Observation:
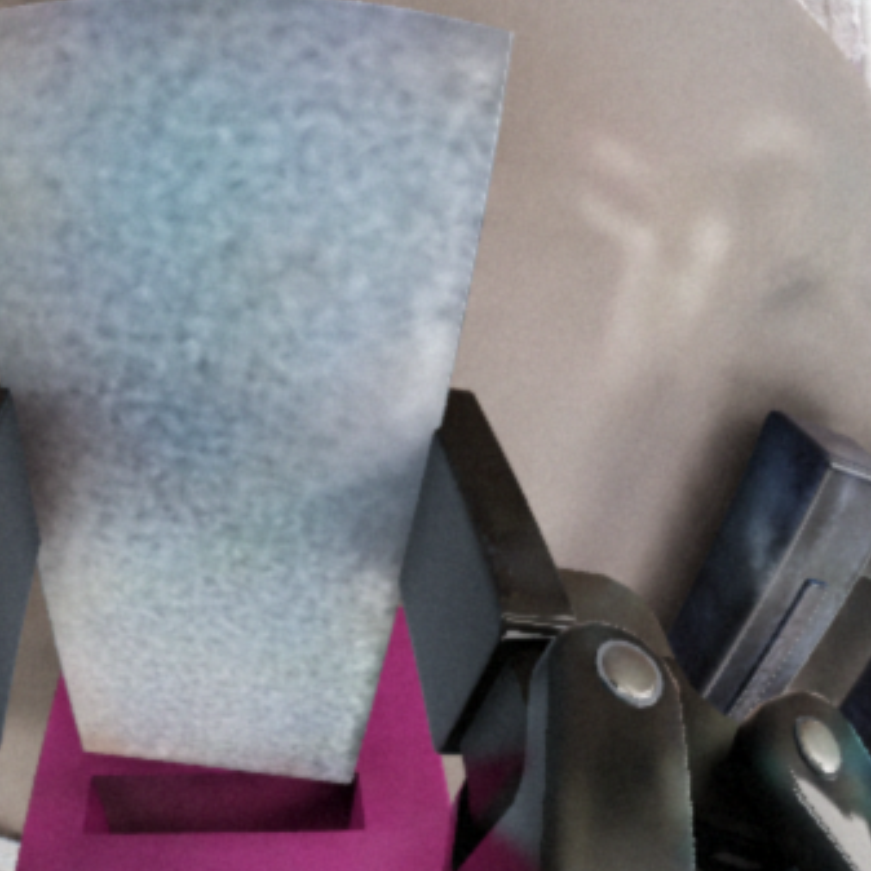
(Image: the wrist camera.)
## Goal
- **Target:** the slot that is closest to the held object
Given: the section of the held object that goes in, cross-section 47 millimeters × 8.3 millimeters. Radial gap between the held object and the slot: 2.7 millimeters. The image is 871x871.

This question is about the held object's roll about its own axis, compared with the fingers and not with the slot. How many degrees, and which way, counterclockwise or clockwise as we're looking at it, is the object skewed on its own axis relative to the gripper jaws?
9 degrees clockwise
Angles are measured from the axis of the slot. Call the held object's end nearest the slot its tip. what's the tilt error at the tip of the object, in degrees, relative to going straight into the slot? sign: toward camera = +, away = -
-4°
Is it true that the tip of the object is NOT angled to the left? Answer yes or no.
no
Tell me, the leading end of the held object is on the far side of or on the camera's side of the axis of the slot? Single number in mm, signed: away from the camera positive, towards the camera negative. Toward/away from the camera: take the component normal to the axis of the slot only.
1.6
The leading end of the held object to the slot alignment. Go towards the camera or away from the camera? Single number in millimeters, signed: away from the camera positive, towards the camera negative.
-1.6
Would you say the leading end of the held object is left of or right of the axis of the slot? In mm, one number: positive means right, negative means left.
0.0
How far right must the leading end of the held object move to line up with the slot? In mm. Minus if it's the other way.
0.0
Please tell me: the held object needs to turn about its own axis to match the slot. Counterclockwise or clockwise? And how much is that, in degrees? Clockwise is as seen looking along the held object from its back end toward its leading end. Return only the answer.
7° counterclockwise
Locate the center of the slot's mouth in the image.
(223, 802)
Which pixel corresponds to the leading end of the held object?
(218, 749)
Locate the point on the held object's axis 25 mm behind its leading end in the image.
(218, 647)
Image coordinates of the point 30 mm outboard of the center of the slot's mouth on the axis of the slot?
(212, 688)
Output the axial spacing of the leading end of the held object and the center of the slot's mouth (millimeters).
13.4
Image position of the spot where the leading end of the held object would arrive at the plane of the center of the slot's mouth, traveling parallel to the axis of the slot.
(222, 795)
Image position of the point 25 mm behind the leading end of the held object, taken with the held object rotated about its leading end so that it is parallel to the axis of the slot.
(208, 640)
